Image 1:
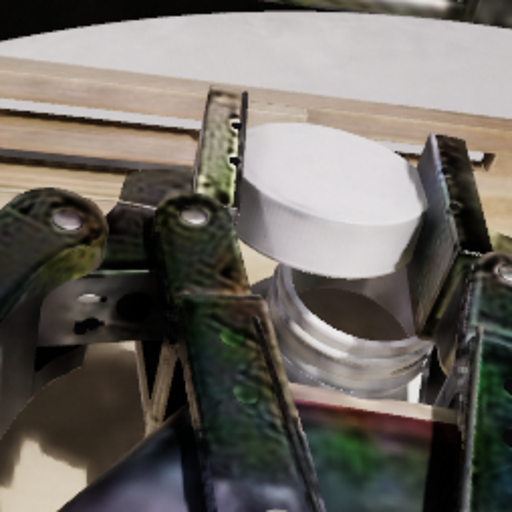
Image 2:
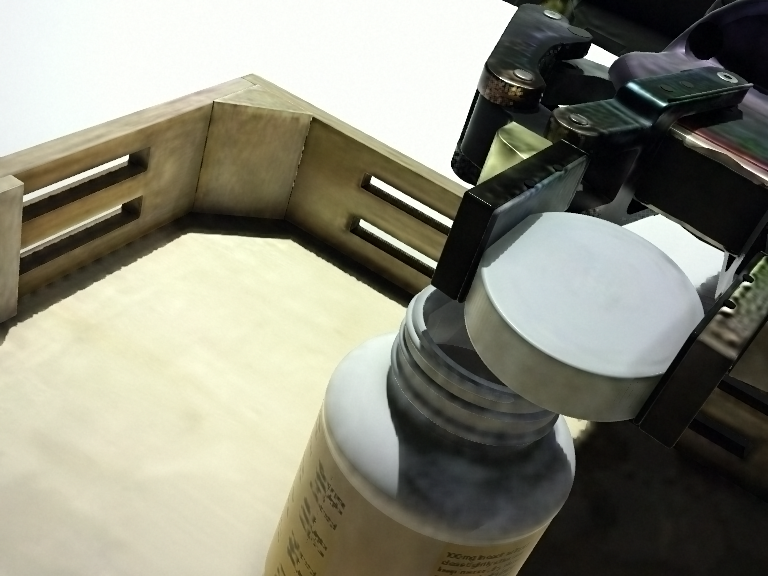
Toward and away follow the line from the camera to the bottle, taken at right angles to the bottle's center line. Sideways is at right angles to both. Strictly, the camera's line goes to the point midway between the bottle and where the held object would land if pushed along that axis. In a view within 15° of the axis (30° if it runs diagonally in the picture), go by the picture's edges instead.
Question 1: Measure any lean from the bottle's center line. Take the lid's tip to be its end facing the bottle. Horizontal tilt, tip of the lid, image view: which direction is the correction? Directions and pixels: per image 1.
Left
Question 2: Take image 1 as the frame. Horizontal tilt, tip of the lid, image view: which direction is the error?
Right
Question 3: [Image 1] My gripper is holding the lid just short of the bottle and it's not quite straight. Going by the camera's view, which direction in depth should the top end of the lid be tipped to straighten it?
Toward the camera
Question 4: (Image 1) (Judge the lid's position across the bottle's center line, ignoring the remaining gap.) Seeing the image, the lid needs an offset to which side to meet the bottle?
The right
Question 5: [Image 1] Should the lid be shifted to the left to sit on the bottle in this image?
No
